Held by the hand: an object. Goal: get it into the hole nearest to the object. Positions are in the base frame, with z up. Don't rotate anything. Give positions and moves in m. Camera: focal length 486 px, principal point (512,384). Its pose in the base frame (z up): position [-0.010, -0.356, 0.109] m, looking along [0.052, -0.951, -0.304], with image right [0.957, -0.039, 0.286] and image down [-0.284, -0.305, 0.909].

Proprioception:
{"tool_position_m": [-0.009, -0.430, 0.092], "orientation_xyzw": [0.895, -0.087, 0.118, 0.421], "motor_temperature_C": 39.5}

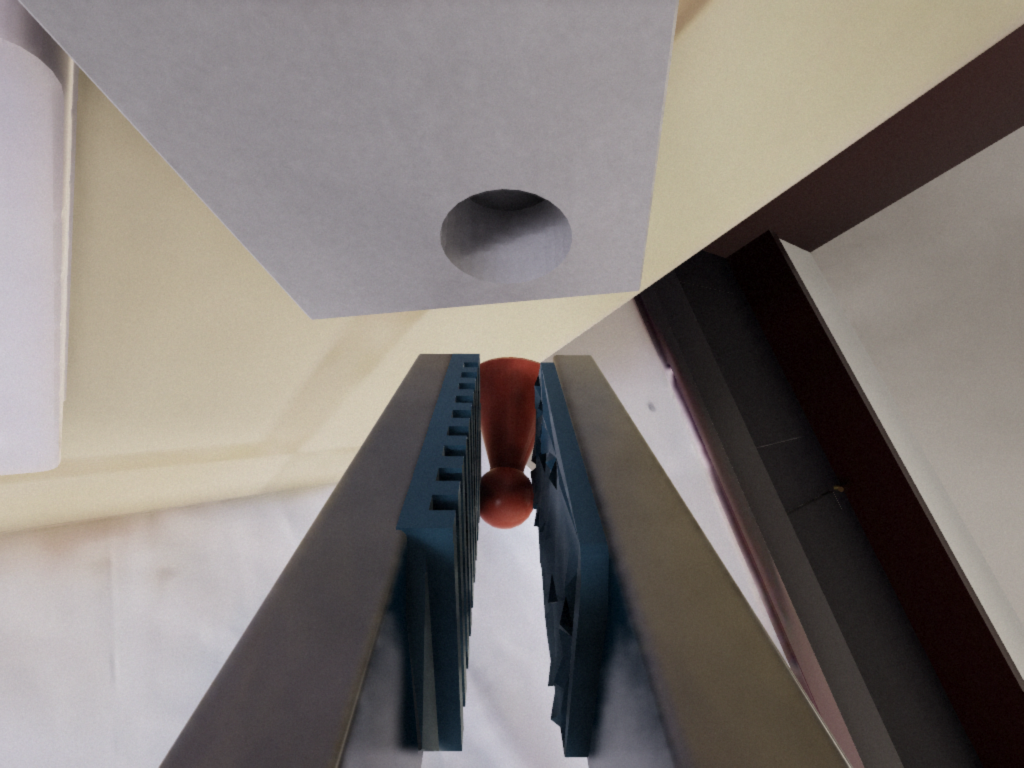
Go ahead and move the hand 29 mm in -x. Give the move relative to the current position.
[-0.029, 0.000, 0.000]
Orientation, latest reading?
[0.895, -0.087, 0.118, 0.421]
